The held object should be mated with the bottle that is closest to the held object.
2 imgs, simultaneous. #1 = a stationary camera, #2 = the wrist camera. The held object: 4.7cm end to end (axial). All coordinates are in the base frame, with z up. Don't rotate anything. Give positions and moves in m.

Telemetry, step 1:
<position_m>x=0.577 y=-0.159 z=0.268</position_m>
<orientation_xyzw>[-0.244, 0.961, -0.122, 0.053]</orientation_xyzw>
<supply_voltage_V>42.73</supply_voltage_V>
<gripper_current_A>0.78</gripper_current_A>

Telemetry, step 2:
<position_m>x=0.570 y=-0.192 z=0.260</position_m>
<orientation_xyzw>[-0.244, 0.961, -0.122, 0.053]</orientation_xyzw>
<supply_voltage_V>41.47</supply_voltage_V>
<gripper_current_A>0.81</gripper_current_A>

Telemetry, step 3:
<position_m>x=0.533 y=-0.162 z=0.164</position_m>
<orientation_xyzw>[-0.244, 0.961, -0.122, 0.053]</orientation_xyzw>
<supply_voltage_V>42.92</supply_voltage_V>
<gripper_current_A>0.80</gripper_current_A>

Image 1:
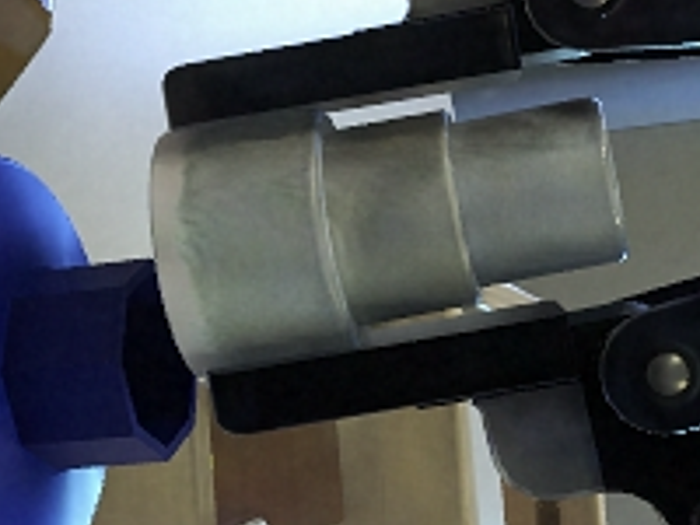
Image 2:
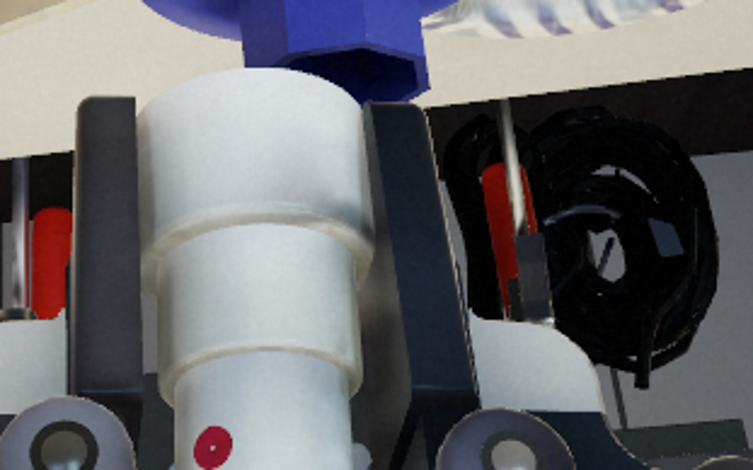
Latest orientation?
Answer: [-0.244, 0.961, -0.122, 0.053]
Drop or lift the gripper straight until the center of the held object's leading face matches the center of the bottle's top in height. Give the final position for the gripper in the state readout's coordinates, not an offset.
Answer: x=0.533 y=-0.162 z=0.159
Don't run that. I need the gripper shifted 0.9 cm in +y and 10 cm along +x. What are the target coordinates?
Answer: x=0.633 y=-0.153 z=0.164
